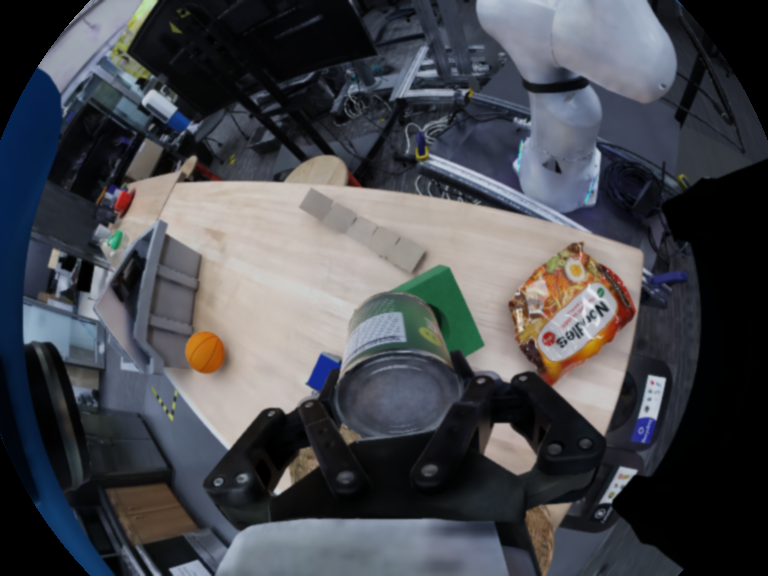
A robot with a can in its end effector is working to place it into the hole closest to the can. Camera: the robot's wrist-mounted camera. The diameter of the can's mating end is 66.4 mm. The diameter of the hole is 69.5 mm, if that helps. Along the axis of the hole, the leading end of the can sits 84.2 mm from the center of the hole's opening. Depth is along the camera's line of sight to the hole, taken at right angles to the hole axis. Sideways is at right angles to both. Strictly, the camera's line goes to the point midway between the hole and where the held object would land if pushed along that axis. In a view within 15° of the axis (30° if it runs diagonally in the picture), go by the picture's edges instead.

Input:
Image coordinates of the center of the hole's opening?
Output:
(418, 334)
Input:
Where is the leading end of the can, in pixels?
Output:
(393, 332)
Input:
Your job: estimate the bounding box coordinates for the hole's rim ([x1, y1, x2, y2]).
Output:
[385, 302, 449, 364]
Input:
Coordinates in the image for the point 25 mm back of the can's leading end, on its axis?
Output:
(394, 351)
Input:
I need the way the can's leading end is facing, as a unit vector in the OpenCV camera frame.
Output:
[-0.01, -0.35, 0.94]
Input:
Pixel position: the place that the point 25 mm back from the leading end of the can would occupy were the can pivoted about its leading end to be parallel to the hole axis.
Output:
(396, 344)
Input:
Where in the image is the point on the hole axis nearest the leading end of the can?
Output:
(436, 367)
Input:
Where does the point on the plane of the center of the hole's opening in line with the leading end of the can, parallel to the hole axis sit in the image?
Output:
(386, 307)
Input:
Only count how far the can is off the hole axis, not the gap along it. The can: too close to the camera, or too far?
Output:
Too close
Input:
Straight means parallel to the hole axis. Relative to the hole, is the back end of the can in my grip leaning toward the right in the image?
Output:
No
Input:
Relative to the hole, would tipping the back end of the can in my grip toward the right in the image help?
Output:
Yes
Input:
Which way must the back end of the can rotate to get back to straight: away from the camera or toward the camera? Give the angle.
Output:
Toward the camera, 9.9°
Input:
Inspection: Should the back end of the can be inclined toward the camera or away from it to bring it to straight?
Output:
The back end should be inclined 9.9° toward the camera.
